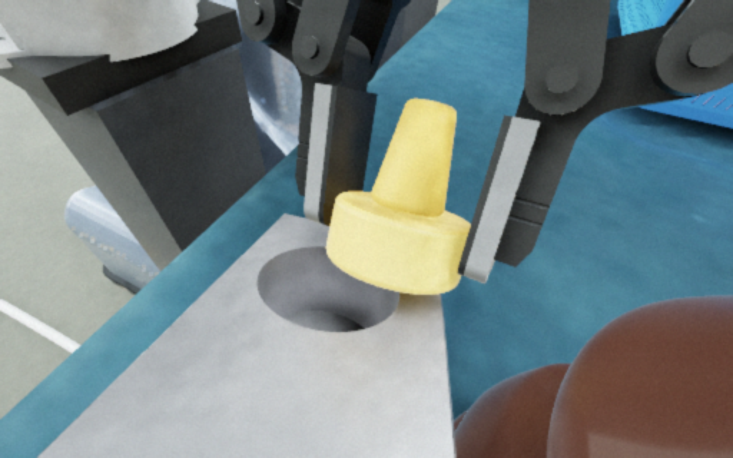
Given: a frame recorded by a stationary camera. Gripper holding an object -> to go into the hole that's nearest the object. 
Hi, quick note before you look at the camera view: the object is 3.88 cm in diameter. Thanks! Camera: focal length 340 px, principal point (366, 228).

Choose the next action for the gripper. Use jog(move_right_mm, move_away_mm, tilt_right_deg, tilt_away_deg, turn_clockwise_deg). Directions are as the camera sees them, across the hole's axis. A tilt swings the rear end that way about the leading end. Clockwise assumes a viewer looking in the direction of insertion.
jog(-16.0, -5.8, -2, -10, 0)

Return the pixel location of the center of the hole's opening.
(330, 281)

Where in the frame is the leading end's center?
(391, 264)

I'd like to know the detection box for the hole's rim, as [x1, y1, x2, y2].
[256, 246, 399, 331]

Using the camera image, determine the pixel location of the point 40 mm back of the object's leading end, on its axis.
(427, 123)

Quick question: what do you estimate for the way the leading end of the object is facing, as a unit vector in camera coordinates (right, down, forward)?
[-0.22, 0.94, 0.25]

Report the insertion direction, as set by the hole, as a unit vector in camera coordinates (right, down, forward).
[-0.18, 0.89, 0.42]

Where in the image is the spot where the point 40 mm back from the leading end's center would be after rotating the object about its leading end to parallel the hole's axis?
(425, 123)

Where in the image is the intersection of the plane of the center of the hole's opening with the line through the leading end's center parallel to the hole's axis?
(386, 281)
